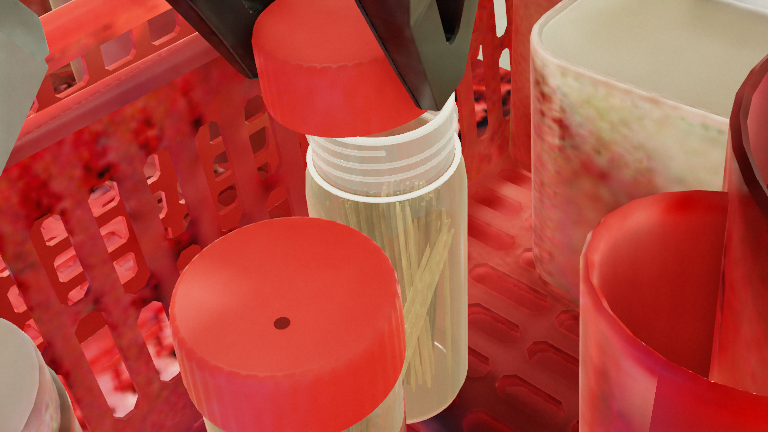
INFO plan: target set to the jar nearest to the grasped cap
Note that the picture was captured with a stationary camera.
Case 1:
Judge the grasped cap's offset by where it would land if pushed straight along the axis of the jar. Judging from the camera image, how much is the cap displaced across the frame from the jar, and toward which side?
4.8 mm toward the left
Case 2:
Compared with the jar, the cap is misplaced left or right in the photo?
Left
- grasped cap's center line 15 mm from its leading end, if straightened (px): (351, 22)
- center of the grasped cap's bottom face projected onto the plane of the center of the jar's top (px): (358, 96)
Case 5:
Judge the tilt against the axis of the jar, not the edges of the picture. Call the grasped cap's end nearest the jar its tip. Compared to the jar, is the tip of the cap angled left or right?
Right.
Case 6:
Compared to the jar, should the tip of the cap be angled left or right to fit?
Left.
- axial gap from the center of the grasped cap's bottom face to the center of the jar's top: 3.9 mm
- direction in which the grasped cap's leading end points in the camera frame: [0.12, 0.75, 0.65]
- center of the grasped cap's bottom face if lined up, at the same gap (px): (378, 81)
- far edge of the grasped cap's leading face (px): (353, 34)
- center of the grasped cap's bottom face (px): (356, 81)
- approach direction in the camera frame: [0.06, 0.75, 0.66]
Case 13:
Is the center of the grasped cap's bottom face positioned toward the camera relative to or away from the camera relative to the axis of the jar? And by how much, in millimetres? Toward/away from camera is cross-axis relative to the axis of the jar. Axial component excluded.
away, 0.6 mm
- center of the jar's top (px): (379, 96)
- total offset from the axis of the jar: 4.8 mm
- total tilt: 4°
